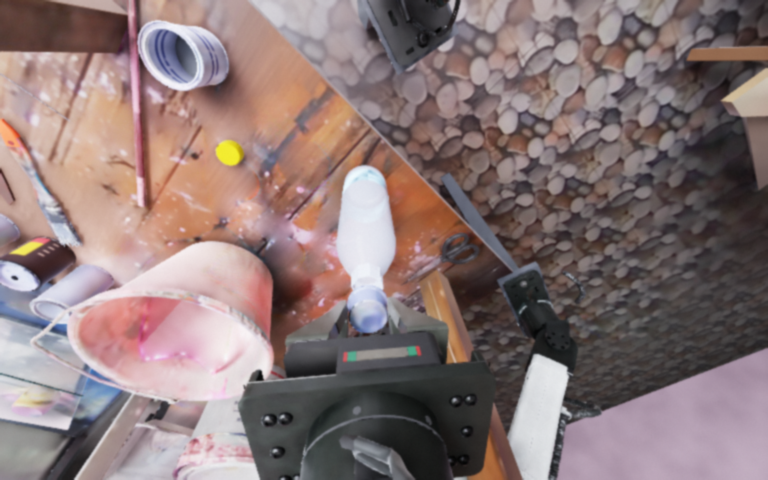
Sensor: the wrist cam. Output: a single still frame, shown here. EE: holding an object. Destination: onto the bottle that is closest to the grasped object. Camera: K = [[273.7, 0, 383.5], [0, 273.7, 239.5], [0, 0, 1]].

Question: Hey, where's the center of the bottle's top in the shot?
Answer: [367, 287]
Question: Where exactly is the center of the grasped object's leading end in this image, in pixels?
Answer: [367, 302]
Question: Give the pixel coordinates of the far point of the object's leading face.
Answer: [368, 319]
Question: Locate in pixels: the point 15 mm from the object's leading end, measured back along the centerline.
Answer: [368, 313]
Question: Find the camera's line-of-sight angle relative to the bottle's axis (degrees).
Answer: 44
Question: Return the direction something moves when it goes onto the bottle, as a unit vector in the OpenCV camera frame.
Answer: [-0.07, -0.56, 0.83]
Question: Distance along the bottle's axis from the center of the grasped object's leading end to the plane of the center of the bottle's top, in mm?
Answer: 12.4 mm
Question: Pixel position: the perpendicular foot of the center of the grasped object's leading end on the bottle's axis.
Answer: [367, 297]
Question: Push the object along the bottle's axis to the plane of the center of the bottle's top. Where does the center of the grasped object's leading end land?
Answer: [367, 291]
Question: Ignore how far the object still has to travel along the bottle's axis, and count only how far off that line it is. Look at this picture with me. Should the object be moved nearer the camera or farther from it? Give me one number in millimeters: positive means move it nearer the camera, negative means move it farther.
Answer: +5.7 mm
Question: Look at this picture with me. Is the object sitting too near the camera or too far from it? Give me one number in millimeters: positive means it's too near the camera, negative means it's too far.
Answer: -5.7 mm
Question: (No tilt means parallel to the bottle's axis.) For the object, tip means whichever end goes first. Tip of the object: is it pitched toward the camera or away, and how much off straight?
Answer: Away, 14°
